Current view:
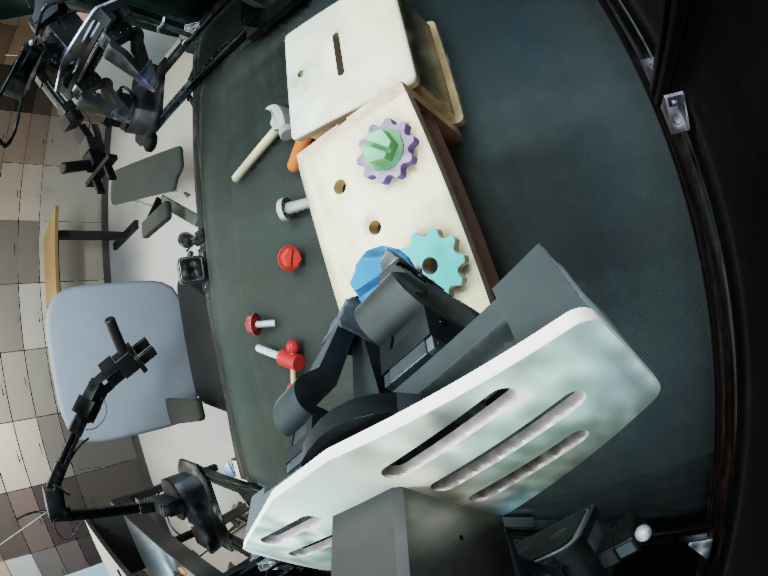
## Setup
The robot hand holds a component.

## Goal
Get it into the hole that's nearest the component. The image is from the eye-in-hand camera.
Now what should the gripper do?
Tilt the component's tail end 5° up in the image and 8° away from the camera, pivoting on its leading end. Shift the component 3.2 mm up in the image and 4.5 mm away from the camera. Then push it straight in.

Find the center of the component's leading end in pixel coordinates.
(414, 270)

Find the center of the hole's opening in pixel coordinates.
(429, 265)

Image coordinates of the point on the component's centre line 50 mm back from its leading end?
(380, 280)

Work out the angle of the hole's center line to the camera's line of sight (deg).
26°

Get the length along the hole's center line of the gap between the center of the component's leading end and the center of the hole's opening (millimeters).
31.6 mm

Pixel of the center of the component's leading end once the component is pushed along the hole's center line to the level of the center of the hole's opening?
(435, 270)

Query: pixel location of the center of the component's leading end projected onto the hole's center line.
(408, 265)

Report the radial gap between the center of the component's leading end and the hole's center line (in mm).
5.5 mm
